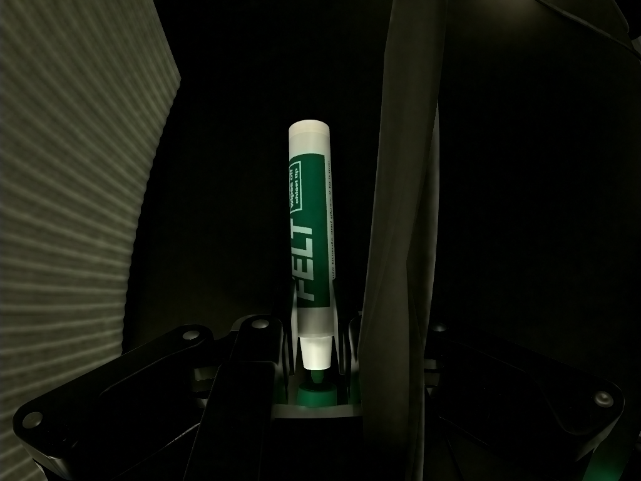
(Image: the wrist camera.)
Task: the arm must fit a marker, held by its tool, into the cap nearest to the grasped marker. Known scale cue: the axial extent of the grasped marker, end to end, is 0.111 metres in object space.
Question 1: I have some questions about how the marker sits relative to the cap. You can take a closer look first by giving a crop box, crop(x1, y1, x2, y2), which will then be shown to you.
crop(240, 310, 360, 430)
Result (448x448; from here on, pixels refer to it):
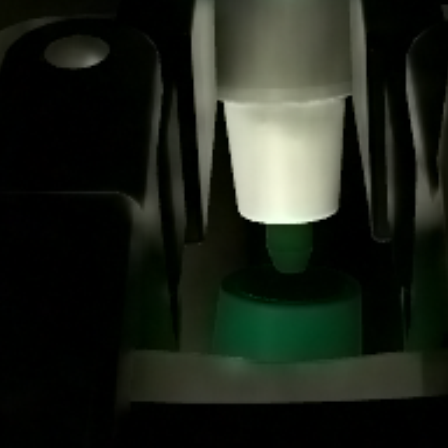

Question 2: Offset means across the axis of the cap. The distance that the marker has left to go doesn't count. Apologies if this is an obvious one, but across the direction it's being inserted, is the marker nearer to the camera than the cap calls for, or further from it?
nearer

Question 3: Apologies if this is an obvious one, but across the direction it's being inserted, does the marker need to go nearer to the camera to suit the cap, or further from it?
further

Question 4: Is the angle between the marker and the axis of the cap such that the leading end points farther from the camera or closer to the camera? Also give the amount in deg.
1.1° farther

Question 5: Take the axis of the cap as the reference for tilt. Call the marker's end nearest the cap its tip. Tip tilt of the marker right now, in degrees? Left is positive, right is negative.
-4.6°

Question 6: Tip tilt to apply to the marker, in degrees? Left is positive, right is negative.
+4.6°

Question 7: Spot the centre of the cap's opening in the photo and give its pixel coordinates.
(291, 282)

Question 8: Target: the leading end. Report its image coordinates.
(291, 270)

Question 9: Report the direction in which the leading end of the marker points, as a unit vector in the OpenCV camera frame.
[0.04, 0.99, -0.15]

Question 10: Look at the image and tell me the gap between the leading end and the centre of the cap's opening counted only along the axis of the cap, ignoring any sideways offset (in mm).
2.1

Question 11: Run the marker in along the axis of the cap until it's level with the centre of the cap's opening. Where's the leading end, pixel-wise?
(290, 288)

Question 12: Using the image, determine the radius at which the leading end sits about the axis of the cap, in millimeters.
2.1
